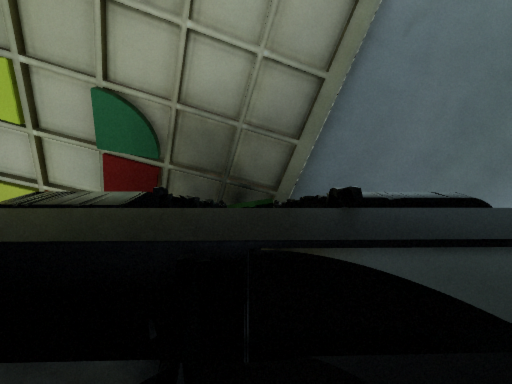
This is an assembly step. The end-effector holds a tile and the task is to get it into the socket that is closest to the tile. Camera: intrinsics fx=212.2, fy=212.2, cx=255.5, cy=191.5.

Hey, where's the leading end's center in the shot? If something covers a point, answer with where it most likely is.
[250, 222]
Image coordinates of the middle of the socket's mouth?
[244, 209]
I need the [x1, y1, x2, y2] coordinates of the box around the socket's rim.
[215, 182, 275, 232]
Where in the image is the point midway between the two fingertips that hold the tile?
[250, 219]
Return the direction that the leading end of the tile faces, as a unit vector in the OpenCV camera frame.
[-0.03, -0.50, 0.87]
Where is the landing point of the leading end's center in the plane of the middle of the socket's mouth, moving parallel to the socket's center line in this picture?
[250, 208]
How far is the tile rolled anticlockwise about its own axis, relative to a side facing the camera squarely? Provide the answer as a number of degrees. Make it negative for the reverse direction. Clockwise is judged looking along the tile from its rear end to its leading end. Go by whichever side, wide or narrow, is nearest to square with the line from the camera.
10
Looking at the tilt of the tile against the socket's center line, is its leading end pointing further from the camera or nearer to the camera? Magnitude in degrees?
1° further
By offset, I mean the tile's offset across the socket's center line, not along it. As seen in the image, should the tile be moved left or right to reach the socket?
Left
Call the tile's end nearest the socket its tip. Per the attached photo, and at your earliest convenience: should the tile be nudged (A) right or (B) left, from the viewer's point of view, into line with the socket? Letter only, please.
B
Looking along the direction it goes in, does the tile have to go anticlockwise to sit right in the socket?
No
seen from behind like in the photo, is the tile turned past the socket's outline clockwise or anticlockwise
anticlockwise
